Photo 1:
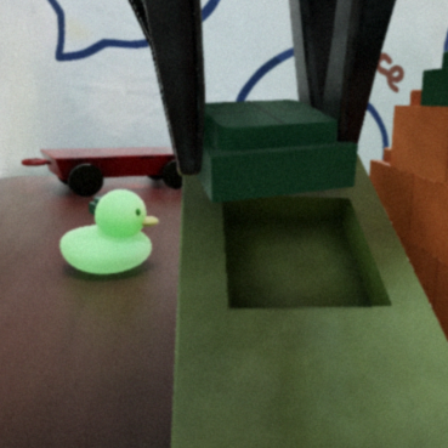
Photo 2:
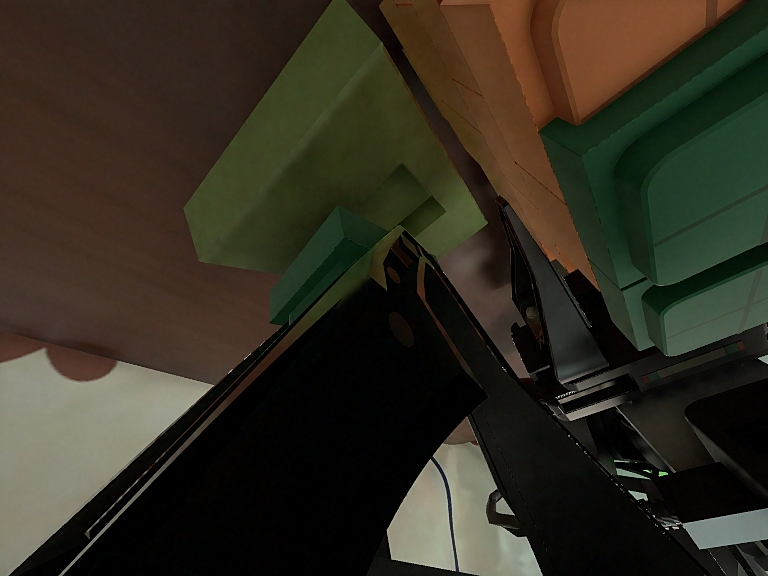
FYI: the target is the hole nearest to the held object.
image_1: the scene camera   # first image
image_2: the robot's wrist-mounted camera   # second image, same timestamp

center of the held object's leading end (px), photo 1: (262, 170)
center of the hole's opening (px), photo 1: (298, 244)
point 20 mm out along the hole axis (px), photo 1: (317, 177)
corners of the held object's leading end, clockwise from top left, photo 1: (184, 156), (298, 147), (354, 186), (211, 203)
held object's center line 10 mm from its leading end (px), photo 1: (263, 128)
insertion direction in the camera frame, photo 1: [-0.16, 0.78, 0.60]
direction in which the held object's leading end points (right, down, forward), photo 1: [-0.03, 0.94, 0.34]
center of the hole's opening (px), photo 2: (382, 231)
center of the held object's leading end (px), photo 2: (354, 273)
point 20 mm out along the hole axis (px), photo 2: (415, 284)
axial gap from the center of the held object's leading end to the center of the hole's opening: 0.0117 m
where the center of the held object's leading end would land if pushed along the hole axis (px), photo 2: (336, 239)
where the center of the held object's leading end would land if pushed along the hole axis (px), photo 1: (256, 207)

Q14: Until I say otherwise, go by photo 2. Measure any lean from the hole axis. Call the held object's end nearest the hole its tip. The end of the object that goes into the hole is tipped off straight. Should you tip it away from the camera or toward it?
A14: toward

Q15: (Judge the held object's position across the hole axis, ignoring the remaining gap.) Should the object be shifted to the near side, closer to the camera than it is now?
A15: No

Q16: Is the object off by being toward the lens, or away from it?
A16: Toward the lens, 8.5 mm.

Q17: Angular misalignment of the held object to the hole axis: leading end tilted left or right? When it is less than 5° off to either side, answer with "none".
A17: right

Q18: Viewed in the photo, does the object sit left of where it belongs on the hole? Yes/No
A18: Yes

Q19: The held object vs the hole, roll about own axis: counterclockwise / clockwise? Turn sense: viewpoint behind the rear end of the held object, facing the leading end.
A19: counterclockwise

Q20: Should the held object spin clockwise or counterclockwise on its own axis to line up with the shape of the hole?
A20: clockwise
